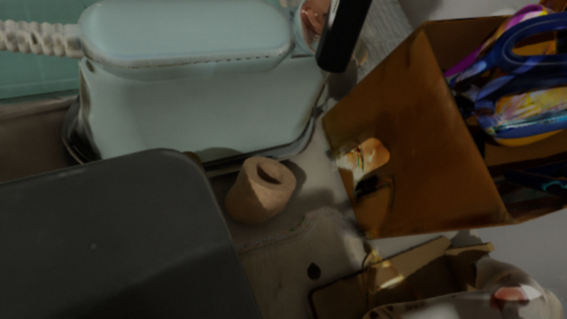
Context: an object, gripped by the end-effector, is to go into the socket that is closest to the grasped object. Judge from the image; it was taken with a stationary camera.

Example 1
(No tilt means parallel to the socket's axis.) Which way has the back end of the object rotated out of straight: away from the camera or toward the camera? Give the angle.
Toward the camera, 14°

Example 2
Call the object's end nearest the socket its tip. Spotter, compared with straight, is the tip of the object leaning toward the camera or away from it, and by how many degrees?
Away from the camera, 14°

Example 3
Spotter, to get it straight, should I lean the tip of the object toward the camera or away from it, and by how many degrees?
Toward the camera, 14°

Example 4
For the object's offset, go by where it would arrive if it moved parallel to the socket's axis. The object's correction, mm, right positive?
-5.4 mm

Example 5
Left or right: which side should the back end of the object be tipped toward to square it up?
Right

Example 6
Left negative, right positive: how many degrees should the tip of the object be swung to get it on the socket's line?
-7°

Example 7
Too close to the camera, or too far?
Too close.

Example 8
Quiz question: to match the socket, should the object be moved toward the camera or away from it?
Away from it
